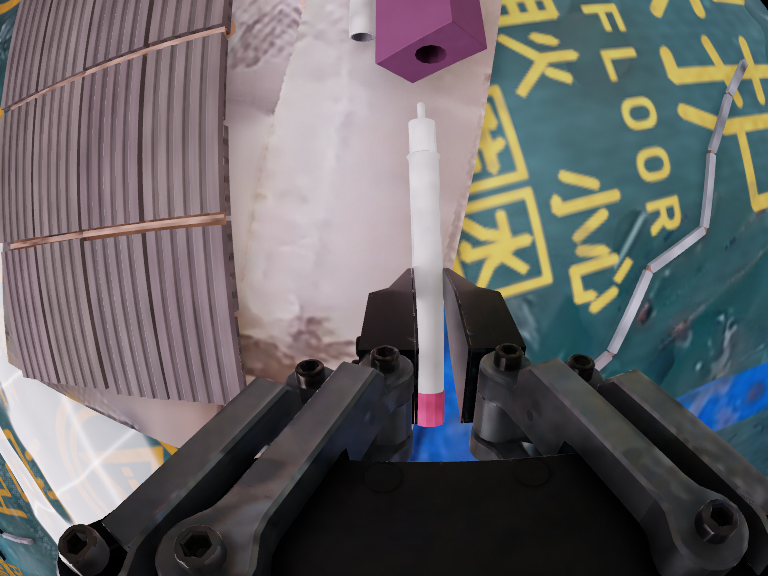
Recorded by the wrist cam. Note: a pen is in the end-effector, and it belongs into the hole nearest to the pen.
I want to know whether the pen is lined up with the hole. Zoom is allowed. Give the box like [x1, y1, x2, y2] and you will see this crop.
[340, 20, 550, 230]
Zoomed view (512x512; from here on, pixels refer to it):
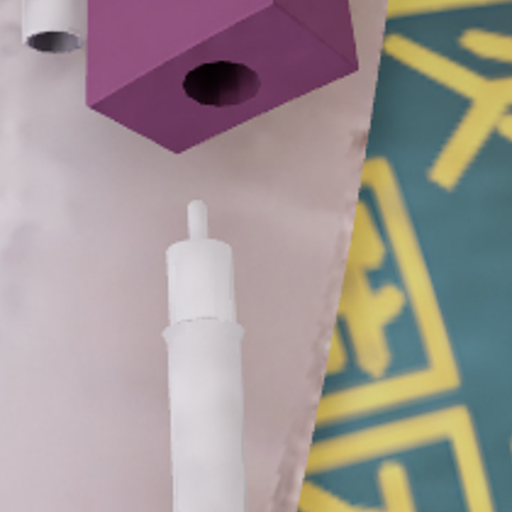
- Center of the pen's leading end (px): [196, 200]
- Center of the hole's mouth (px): [221, 84]
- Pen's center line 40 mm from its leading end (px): [209, 460]
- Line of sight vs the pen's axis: 64.3°
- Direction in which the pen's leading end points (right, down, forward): [-0.03, -1.00, -0.01]
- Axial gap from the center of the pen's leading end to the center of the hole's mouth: 24.4 mm
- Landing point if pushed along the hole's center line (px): [191, 75]
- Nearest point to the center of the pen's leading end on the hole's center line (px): [229, 209]
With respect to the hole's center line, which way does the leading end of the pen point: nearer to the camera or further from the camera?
Nearer
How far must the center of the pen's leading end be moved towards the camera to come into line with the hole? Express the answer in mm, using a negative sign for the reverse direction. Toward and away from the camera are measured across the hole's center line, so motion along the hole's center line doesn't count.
-2.9
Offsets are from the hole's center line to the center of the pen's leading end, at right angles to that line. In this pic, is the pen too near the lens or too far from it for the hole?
Too near
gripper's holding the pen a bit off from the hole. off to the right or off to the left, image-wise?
to the left
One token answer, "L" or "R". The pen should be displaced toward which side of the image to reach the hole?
R
